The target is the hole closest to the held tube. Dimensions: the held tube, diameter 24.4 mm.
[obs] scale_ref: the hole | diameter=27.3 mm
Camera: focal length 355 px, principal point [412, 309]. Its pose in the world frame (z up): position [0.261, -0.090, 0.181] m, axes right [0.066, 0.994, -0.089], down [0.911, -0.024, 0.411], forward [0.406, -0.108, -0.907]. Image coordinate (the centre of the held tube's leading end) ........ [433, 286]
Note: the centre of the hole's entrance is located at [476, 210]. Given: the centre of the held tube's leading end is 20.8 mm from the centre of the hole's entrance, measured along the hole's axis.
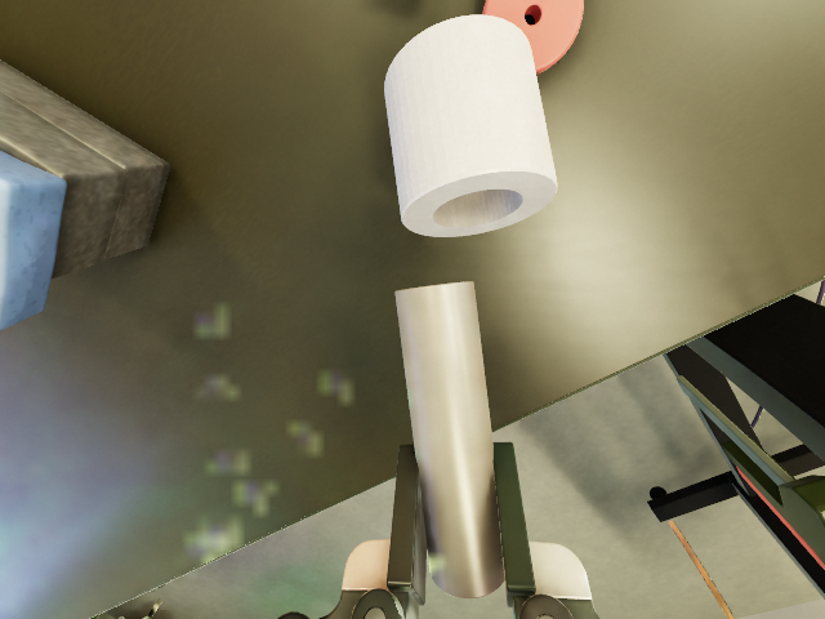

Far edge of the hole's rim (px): [476, 225]
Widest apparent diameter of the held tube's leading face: 79 px
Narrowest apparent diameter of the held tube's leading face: 3 px
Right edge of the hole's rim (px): [522, 202]
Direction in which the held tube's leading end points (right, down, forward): [-0.12, -0.99, -0.02]
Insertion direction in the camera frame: [-0.13, -0.98, 0.13]
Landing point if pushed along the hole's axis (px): [424, 222]
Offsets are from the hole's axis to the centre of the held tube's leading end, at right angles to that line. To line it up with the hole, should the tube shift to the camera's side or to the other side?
the camera's side
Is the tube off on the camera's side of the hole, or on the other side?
the other side
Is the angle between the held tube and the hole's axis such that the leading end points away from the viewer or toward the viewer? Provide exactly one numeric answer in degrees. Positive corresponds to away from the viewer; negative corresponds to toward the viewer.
-9
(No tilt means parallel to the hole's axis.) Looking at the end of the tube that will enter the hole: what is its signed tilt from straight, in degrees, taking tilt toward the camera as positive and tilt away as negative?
9°
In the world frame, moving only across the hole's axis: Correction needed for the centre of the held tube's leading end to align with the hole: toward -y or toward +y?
+y
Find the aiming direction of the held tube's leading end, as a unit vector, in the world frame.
[-0.92, -0.10, -0.37]
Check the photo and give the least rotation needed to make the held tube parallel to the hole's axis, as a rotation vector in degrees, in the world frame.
[0, -9, 2]
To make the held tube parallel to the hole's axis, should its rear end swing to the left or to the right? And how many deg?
2 degrees right
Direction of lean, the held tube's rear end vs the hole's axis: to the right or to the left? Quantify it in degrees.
2 degrees left
